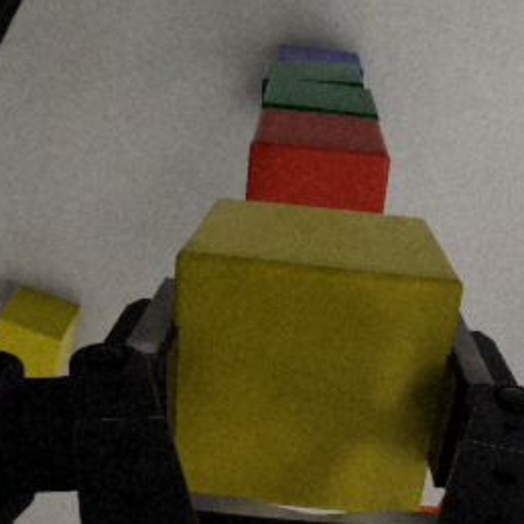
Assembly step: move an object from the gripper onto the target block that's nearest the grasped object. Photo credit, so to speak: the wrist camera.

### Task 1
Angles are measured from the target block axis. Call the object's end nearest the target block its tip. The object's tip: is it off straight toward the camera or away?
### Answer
Away, by 10°.

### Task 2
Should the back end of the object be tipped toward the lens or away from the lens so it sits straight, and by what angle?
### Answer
Away from the lens, 10°

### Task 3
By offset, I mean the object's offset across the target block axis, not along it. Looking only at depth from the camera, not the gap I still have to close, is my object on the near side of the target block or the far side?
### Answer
It's on the near side.
